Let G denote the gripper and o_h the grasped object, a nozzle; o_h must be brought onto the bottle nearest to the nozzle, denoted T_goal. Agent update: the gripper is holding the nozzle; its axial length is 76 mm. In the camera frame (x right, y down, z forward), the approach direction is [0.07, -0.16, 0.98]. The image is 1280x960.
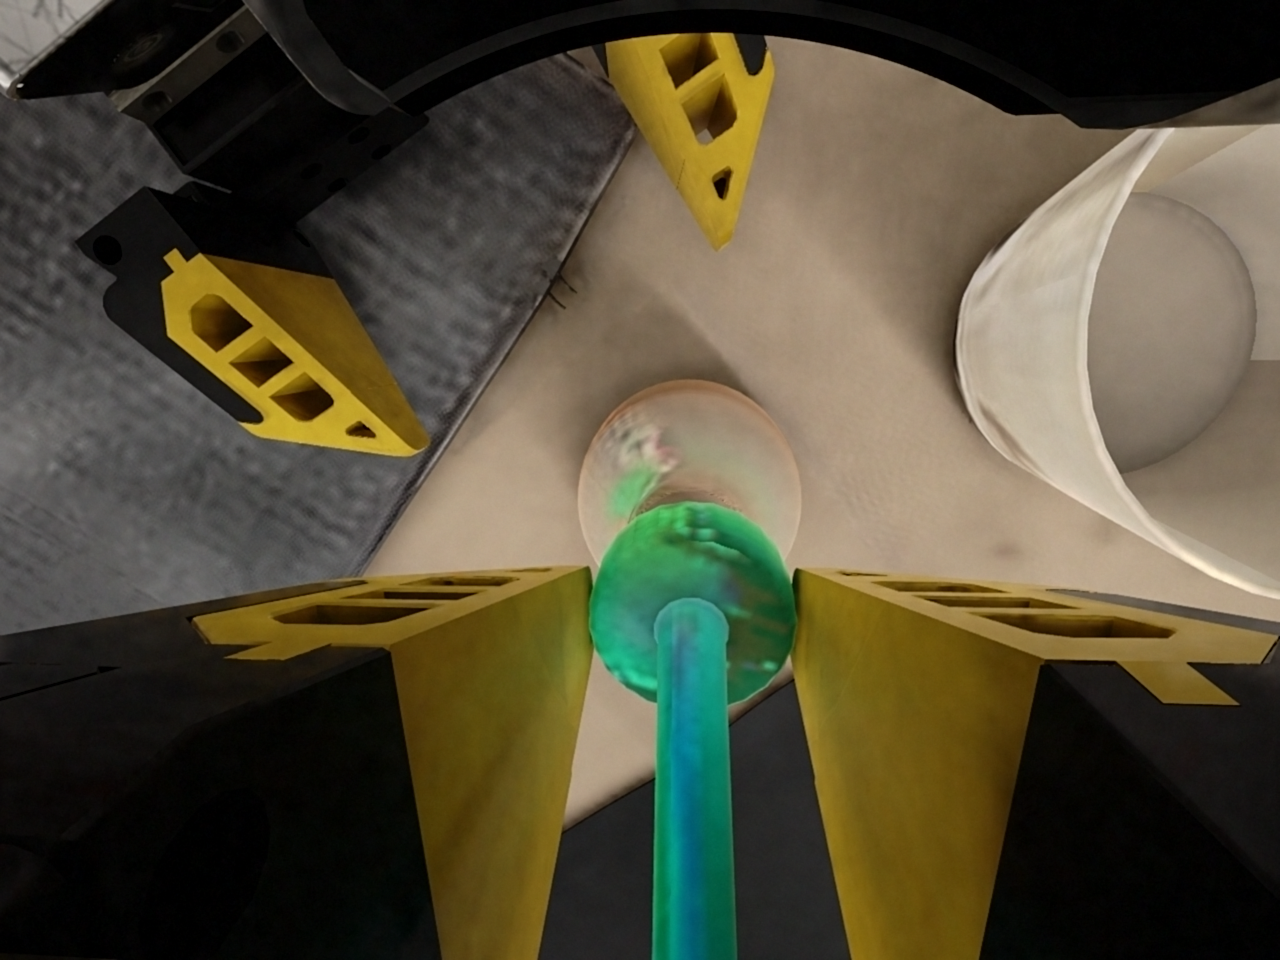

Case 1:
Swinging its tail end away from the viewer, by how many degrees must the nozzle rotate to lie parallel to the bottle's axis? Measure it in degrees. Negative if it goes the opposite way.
-8

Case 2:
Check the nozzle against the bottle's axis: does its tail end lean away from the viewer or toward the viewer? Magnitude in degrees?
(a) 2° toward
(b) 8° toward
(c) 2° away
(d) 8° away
d

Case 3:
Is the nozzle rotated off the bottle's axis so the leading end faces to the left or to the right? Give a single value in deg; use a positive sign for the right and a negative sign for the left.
+1

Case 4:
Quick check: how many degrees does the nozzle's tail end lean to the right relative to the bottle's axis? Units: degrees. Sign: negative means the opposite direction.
-1

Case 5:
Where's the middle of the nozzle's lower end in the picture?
[692, 589]

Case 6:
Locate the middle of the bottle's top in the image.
[689, 548]

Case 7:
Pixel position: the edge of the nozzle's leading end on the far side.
[694, 671]

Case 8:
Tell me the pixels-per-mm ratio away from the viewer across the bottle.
4.7

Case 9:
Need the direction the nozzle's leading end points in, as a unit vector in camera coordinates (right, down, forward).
[0.09, -0.30, 0.95]

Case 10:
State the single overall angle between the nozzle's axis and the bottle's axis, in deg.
8°
